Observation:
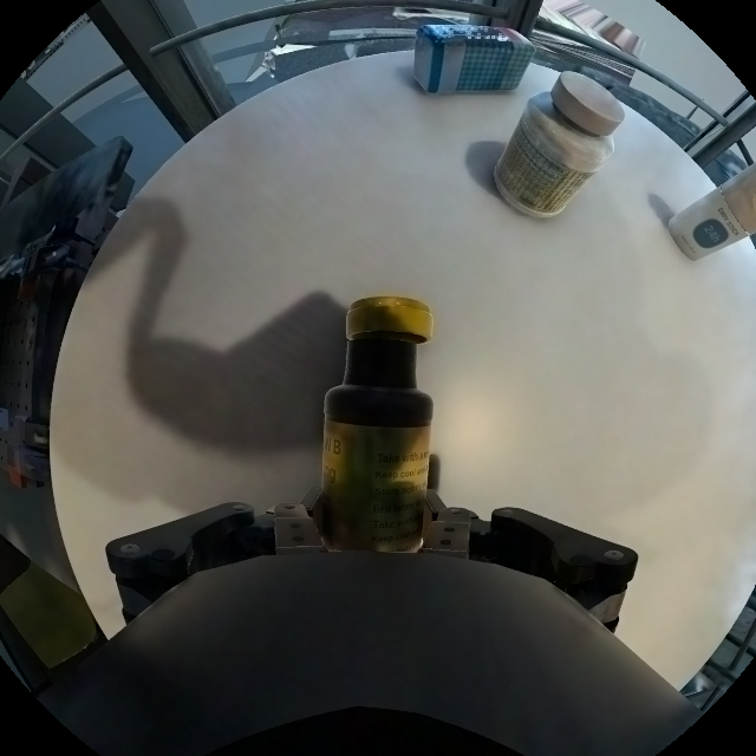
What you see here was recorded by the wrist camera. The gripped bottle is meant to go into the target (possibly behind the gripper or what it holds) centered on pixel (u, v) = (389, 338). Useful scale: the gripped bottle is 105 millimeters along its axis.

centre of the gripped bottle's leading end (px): (382, 344)
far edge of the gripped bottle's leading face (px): (382, 349)
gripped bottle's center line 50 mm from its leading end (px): (376, 453)
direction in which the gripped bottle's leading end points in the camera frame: [0.06, -1.00, 0.04]
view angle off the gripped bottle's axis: 82 deg
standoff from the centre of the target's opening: 3.7 mm
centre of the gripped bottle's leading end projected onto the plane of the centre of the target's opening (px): (382, 336)
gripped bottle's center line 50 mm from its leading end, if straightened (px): (378, 453)

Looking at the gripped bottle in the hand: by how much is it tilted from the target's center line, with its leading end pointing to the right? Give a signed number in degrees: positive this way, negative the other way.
1

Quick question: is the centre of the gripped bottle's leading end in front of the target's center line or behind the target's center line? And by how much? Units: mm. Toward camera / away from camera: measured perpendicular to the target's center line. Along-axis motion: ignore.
Hard to tell from this view: probably between 11.0 mm in front and 2.0 mm behind. I'd look again from closer, or from another side.
